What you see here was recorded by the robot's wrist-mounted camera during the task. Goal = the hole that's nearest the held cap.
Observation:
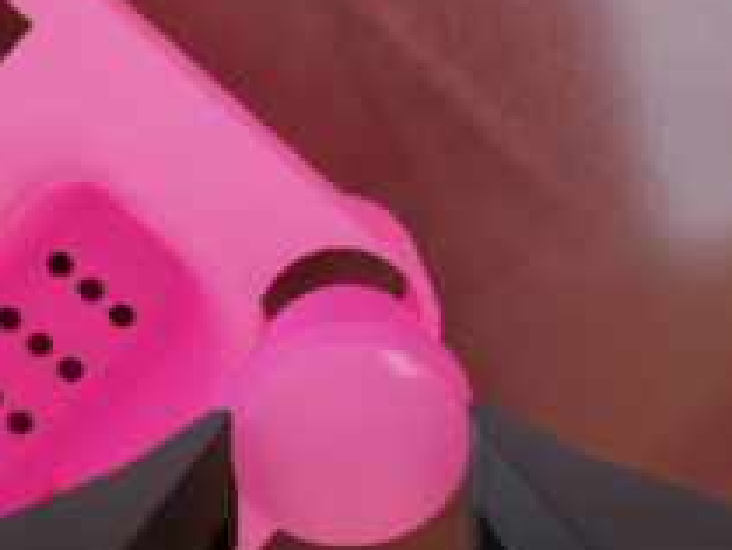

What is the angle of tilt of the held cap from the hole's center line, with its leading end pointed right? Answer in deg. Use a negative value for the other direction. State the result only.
2
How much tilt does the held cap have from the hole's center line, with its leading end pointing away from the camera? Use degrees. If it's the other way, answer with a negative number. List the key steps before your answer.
Leading end at (345, 363)
20 mm back along its center line: (350, 448)
If it were straight, that would be at (352, 414)
The difference has a component of 35.3 px farther from the camera
At about 8.37 px/mm, that's 35.3 / 8.37 = 4.2 mm
Its rear end leans asin(4.2 / 20) = 12° that way, so its leading end points closer to the camera
So: -12
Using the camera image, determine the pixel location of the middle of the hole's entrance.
(339, 332)
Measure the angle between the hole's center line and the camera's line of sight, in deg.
16
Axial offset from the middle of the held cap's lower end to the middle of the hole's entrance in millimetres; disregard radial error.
15.0 mm
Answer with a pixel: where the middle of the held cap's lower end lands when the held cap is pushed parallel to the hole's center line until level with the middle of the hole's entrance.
(340, 331)
